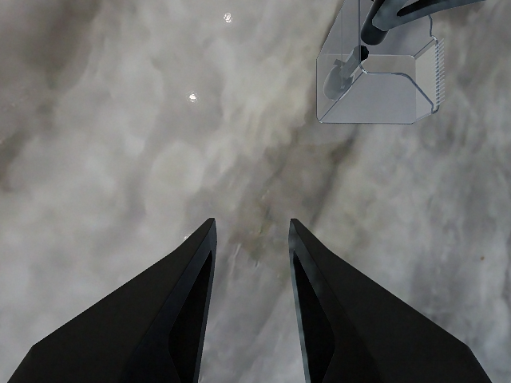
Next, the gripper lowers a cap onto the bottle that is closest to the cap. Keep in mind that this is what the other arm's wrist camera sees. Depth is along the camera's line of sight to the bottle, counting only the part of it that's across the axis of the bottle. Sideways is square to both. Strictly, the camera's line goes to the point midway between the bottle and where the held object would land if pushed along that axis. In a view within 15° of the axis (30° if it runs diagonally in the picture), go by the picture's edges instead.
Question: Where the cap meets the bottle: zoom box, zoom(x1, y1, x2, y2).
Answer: zoom(300, 0, 400, 100)
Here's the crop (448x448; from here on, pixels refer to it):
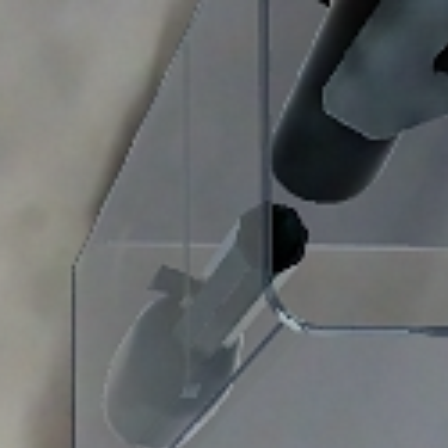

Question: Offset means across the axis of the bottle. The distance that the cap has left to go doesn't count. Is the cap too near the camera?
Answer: Yes

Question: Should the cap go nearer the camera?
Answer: No

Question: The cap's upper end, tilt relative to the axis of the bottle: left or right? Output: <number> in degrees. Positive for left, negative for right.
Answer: 9.7

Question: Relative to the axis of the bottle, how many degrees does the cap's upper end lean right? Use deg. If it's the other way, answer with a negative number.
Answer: -9.7
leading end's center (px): [325, 155]
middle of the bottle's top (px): [272, 237]
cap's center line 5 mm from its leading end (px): [336, 132]
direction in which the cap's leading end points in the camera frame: [0.08, 0.18, 0.98]
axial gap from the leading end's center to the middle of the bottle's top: 0.0322 m
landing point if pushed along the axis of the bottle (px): [250, 255]
